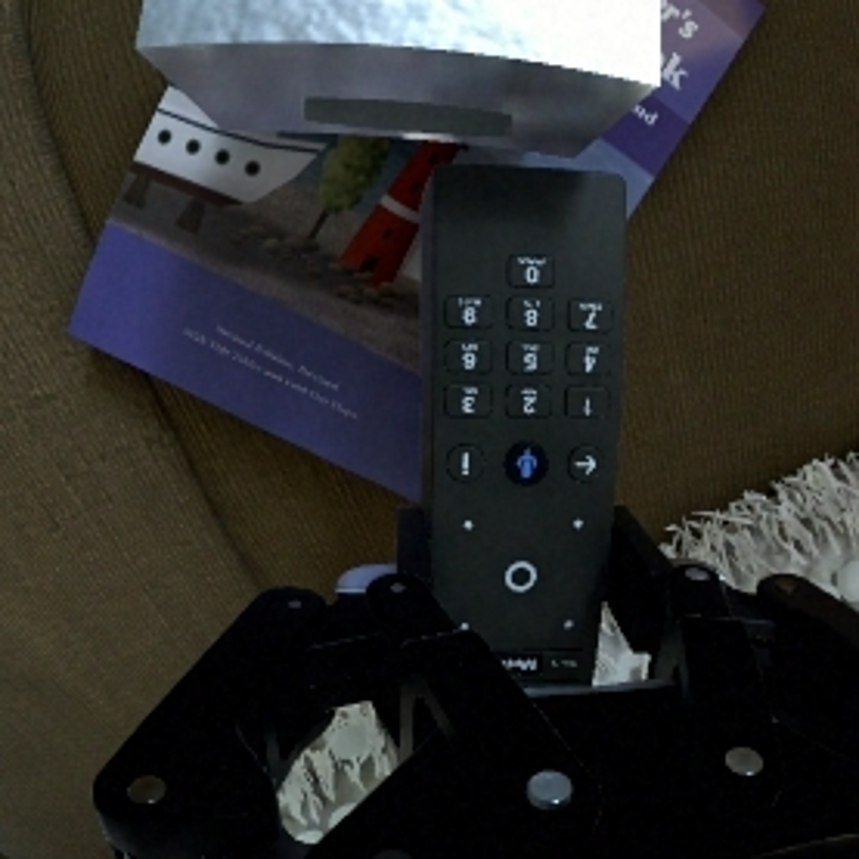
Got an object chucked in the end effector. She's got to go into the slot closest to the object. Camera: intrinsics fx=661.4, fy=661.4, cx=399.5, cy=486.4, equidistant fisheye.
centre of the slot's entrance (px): (406, 117)
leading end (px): (523, 172)
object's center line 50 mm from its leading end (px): (522, 383)
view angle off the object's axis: 76.9°
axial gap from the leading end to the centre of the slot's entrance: 8.9 mm
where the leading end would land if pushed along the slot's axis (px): (526, 137)
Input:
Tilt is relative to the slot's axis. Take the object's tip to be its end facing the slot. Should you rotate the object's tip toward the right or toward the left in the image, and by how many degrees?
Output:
Toward the right, 5.1°
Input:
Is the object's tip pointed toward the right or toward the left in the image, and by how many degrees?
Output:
Toward the left, 5.1°
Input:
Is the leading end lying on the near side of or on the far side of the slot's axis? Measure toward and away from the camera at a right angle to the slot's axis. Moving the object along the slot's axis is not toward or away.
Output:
far side
